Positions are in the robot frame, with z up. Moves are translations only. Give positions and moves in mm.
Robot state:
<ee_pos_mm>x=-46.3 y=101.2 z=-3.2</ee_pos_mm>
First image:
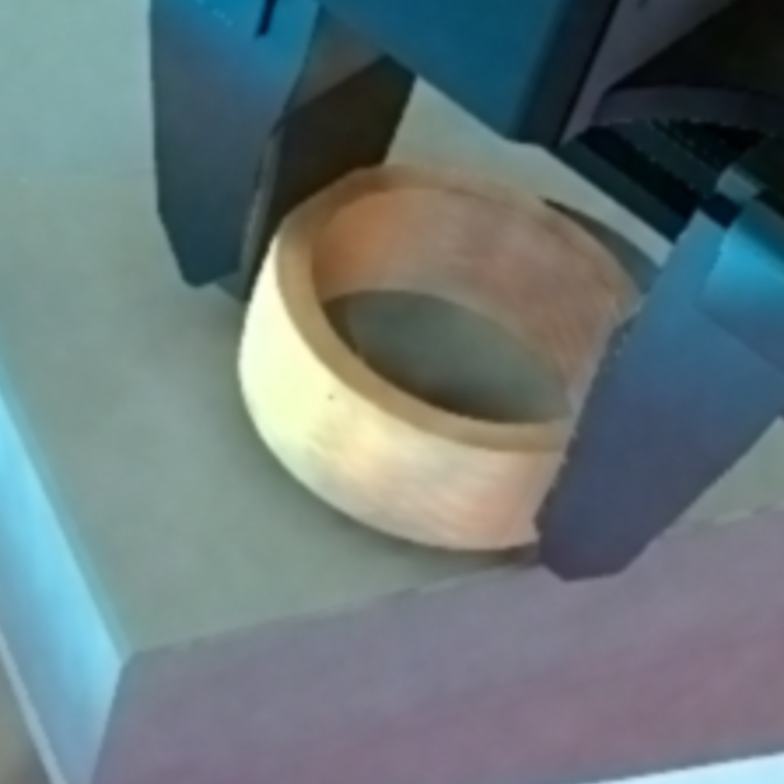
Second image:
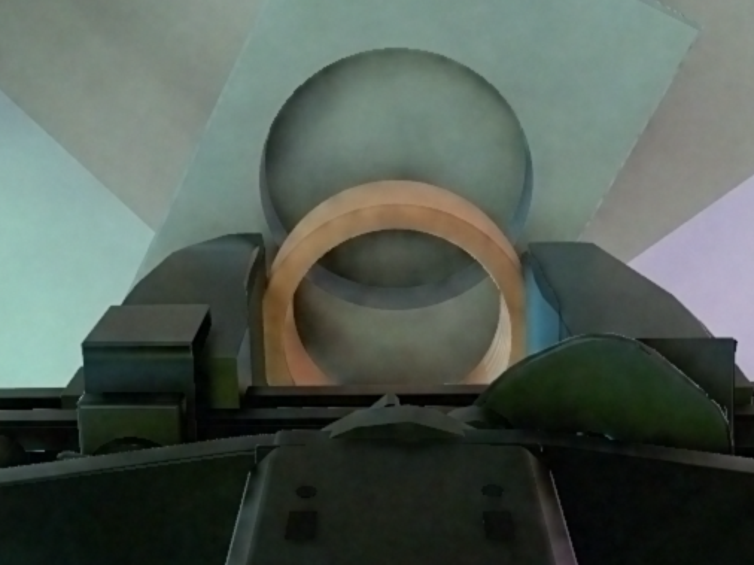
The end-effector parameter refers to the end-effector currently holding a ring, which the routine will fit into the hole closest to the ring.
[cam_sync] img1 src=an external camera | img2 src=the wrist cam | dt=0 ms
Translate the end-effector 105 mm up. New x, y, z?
x=-46.3 y=101.2 z=101.8
